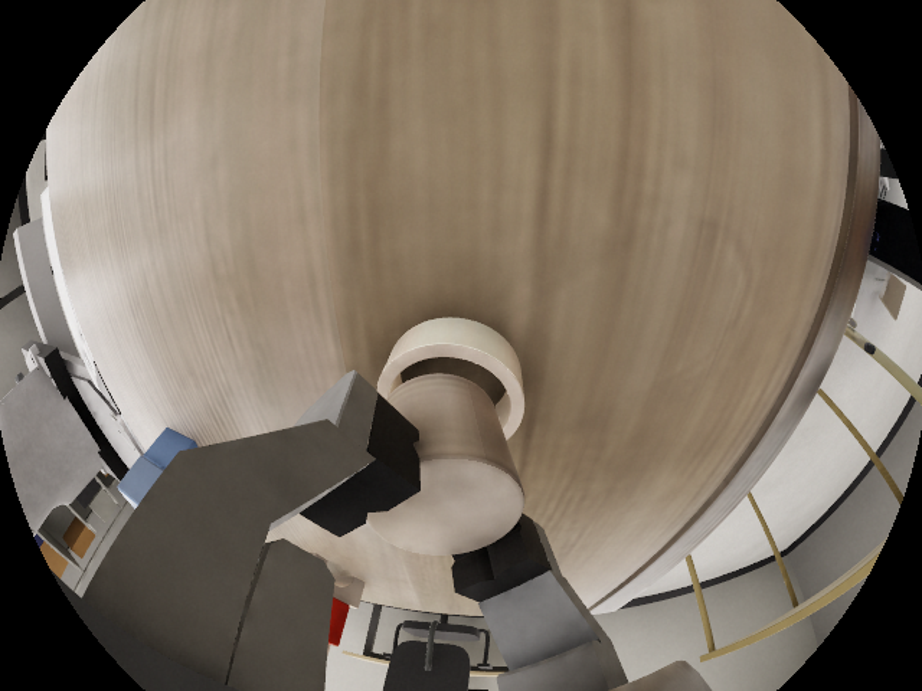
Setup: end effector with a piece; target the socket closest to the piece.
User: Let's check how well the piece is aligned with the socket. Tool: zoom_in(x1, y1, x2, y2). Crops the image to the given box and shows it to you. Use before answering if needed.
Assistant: zoom_in(270, 270, 610, 610)
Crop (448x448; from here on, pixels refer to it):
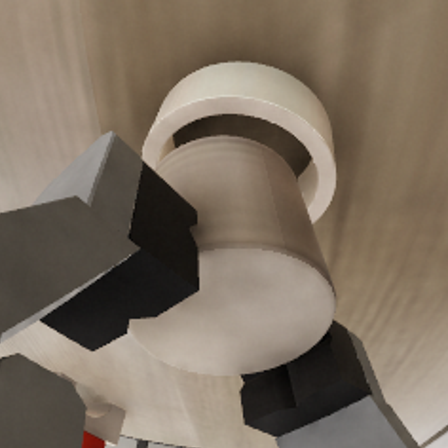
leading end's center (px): (222, 202)
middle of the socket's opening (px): (236, 182)
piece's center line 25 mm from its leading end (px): (230, 303)
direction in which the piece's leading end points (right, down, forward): [-0.10, -0.38, 0.92]
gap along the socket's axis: 7.2 mm
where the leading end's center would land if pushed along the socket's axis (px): (227, 177)
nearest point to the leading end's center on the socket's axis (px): (231, 207)

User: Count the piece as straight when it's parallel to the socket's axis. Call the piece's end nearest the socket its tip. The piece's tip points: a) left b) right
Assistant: a

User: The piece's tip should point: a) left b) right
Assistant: b

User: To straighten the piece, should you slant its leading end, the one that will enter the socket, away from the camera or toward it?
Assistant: toward

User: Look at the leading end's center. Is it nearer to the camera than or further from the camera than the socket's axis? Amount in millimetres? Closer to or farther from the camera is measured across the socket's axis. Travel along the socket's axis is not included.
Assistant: nearer, 0.8 mm

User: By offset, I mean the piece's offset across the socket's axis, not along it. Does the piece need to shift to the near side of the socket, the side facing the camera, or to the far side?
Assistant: far
